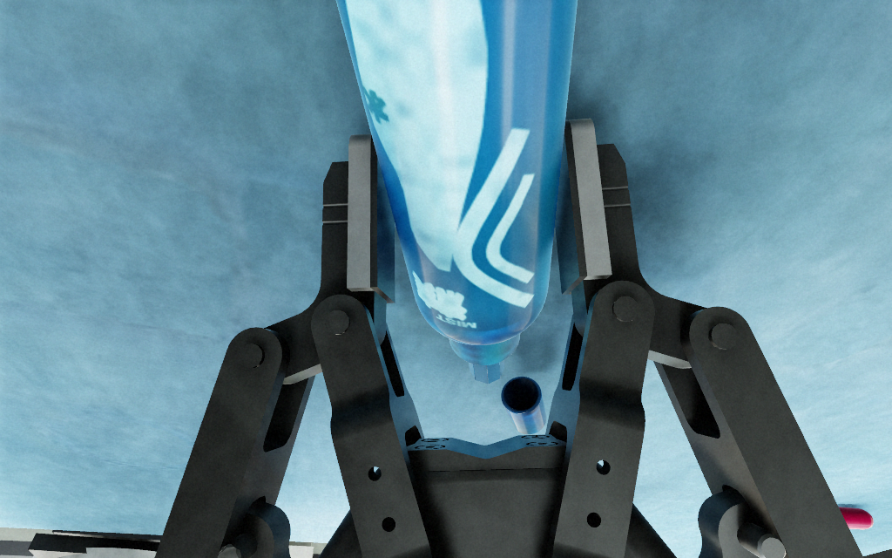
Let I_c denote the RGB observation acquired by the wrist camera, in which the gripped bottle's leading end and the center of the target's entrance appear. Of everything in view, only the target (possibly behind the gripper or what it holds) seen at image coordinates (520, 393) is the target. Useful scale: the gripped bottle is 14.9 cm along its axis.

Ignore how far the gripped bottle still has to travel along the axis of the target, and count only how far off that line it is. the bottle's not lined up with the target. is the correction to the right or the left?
to the right

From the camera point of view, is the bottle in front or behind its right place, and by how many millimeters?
In front, 1 mm

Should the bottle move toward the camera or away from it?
away

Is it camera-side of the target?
Yes.

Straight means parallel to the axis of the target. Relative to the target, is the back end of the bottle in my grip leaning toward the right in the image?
Yes

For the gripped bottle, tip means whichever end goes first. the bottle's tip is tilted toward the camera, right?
no

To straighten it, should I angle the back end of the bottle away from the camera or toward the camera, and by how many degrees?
Away from the camera, 3 degrees
